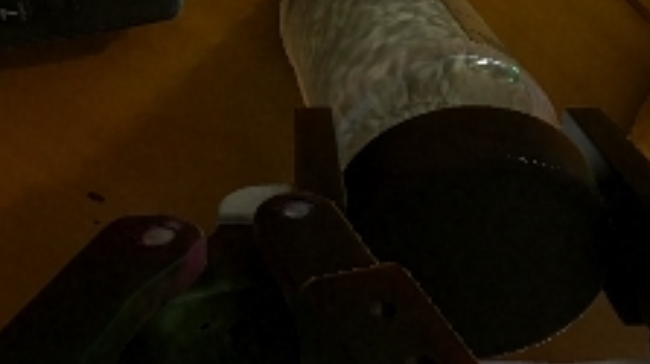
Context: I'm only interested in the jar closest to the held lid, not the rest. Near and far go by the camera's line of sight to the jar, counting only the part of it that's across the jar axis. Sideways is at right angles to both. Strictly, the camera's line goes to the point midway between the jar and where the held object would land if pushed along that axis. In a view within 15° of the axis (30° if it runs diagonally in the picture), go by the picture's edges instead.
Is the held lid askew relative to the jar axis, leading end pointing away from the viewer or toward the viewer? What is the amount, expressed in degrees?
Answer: toward, 3 degrees

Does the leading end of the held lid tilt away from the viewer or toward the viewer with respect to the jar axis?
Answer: toward

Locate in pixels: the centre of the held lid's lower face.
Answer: (461, 211)

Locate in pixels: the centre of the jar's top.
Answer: (448, 167)

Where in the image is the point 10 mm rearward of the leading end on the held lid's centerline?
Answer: (471, 254)

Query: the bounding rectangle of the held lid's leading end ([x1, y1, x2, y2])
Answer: [330, 104, 594, 303]

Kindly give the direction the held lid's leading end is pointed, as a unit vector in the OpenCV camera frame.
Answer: [-0.03, -0.50, 0.87]

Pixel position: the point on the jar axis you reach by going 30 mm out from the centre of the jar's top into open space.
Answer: (505, 275)

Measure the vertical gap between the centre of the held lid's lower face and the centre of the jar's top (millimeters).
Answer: 12.4 mm

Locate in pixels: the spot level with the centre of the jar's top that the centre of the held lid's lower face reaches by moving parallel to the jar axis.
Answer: (441, 171)

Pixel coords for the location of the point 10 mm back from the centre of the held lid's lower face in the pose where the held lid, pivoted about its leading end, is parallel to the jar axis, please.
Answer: (480, 248)
